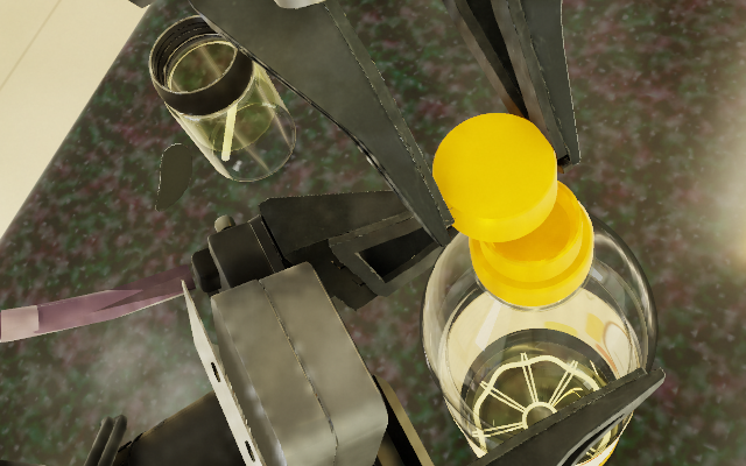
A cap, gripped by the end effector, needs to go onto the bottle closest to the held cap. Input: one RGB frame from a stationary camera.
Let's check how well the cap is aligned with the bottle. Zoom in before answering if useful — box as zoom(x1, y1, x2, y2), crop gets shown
zoom(370, 70, 630, 330)
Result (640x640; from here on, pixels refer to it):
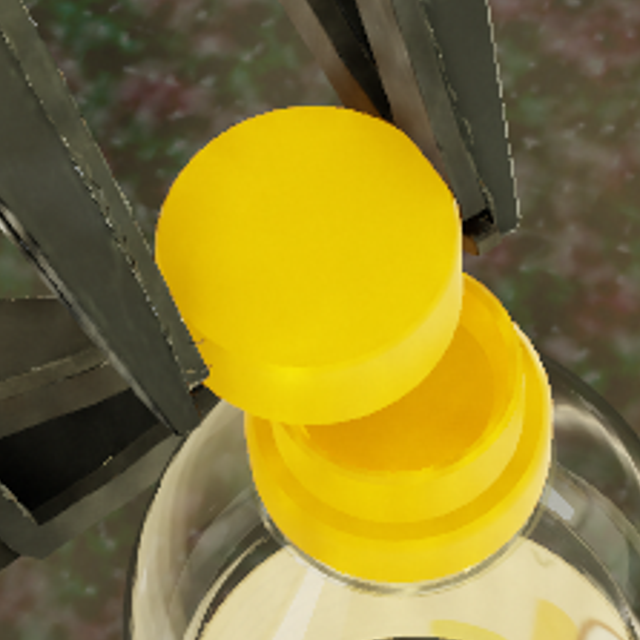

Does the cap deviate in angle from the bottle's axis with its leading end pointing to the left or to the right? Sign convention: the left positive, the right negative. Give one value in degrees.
0

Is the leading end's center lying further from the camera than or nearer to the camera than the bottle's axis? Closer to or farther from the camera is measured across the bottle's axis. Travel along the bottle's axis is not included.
further
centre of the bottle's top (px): [393, 366]
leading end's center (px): [313, 291]
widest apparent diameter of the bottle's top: 257 px
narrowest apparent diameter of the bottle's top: 231 px
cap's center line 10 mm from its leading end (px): [306, 244]
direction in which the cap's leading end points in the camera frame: [0.20, 0.39, 0.90]
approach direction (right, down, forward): [0.20, 0.38, 0.90]
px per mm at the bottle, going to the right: 10.3
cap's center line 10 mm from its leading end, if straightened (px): [307, 245]
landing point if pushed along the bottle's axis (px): [314, 300]
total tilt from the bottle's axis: 1 degree
